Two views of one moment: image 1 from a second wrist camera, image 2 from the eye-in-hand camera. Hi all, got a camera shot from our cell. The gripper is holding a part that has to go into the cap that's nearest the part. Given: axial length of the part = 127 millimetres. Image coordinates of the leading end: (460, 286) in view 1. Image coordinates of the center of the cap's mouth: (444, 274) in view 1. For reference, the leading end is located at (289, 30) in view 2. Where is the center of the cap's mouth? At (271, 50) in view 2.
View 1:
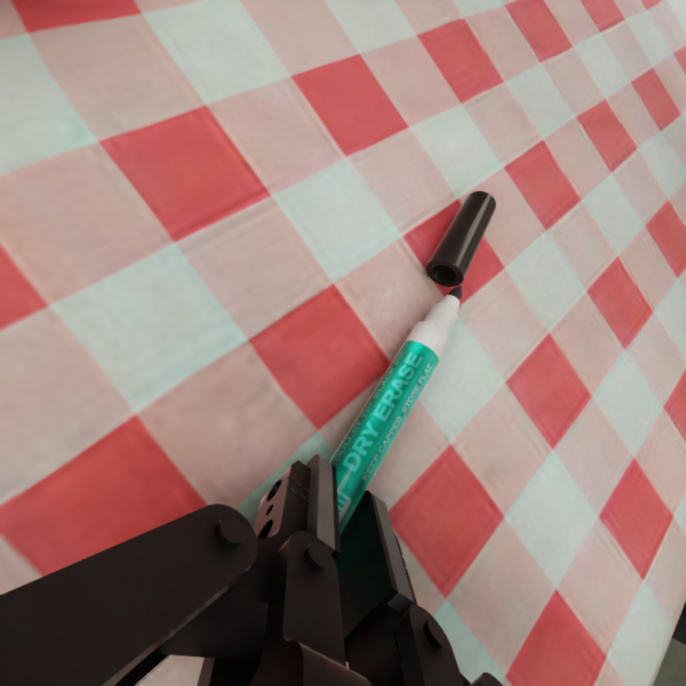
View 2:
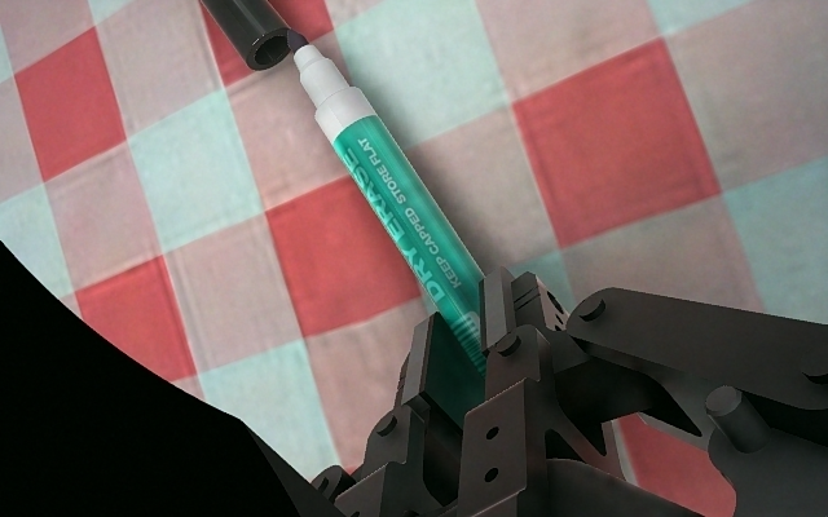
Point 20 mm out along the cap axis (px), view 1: (424, 311)
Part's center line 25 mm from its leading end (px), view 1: (433, 331)
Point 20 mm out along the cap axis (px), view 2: (311, 101)
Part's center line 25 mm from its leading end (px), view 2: (335, 100)
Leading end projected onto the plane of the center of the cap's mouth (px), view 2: (287, 27)
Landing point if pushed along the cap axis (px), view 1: (461, 284)
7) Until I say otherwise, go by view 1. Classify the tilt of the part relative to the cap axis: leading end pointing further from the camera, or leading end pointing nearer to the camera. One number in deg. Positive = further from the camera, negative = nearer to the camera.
2
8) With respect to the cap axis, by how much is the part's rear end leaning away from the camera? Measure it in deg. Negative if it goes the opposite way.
-2
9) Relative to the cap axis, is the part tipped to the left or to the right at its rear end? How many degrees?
Left, 4°
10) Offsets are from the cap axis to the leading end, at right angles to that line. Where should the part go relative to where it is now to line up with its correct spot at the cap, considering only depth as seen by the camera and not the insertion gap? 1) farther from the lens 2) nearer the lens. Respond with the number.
2
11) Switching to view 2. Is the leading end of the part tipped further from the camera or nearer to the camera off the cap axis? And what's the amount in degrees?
Nearer, 1°
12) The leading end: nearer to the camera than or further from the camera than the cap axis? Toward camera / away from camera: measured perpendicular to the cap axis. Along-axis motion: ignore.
Nearer
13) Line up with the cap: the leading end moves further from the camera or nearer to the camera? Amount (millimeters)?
Further, 4.0 mm
